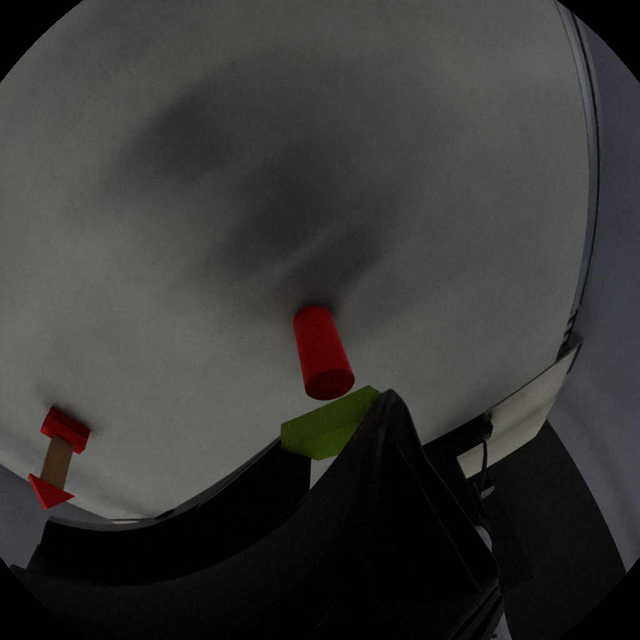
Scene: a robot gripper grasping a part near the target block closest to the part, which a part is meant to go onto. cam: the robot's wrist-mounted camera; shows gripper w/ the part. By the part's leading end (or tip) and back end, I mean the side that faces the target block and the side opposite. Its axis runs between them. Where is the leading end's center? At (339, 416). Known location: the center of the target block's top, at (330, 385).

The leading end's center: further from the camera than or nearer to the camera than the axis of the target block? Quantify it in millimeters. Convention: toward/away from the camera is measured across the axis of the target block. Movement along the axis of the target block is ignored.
further, 2.0 mm

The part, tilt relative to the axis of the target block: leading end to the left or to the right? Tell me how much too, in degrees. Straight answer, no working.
right, 11°

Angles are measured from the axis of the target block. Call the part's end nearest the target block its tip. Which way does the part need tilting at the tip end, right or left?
Left

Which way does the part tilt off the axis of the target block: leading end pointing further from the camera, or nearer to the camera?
nearer

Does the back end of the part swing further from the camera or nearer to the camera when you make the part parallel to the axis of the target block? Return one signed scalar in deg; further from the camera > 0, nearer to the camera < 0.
-4

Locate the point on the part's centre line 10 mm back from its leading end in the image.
(340, 436)

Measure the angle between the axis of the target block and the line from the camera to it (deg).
53°

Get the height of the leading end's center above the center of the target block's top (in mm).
16.4 mm

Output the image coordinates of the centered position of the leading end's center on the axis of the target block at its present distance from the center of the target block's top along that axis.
(338, 414)

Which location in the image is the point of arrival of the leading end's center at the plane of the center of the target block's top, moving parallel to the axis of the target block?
(331, 388)

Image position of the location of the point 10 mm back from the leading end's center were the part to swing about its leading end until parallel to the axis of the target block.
(344, 435)
